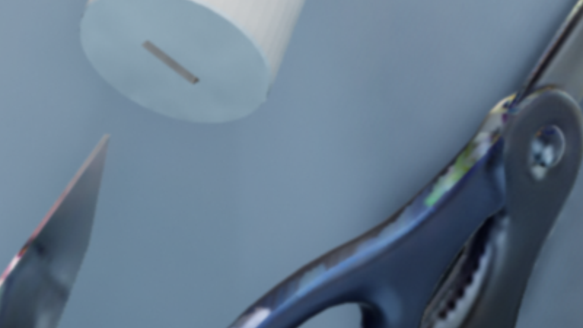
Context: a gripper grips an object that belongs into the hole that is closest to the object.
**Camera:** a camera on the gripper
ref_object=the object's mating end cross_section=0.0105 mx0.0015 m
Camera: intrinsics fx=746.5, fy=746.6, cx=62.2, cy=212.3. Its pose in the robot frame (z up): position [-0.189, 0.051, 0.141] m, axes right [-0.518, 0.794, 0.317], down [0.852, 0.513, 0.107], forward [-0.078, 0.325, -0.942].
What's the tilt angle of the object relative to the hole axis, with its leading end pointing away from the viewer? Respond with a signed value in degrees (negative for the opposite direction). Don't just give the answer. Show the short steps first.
If it were straight, the object would be seen about 62° from end-on
It's seen about 67° from end-on
Its tail end leans 67 - 62 = 5° away from the viewer, so its leading end points toward the viewer
Final answer: -5
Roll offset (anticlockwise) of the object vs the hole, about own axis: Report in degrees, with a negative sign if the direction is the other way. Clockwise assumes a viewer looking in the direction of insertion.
-13
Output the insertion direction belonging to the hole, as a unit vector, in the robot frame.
[-0.96, 0.00, -0.29]
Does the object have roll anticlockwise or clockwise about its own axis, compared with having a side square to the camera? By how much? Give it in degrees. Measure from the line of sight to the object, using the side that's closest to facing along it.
34° clockwise
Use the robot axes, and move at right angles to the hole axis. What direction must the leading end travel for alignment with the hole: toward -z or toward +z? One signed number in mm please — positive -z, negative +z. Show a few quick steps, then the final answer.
Move to the right ≈ 4.3 mm, along [-0.11, 0.93, 0.36]
Move away from the viewer ≈ -0.6 mm, along [0.27, 0.38, -0.89]
z: 4.3 × 0.36 + -0.6 × -0.89 = 2.1 mm
Final answer: -2.1
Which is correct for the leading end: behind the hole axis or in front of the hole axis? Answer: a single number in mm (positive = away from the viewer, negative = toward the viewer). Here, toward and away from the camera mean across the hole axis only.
0.6
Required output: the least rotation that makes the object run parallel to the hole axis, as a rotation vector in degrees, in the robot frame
[1, -4, -2]
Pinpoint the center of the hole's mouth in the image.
(170, 62)
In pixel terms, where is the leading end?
(107, 134)
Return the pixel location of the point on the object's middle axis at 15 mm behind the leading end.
(69, 219)
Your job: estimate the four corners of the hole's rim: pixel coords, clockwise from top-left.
(140, 44), (147, 40), (200, 80), (192, 84)
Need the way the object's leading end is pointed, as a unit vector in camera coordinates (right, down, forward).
[0.40, -0.87, 0.28]
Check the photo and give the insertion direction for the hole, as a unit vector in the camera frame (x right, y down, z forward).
[0.40, -0.85, 0.35]
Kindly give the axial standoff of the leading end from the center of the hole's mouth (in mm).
16.1
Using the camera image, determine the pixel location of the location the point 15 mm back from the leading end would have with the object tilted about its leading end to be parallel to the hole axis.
(69, 216)
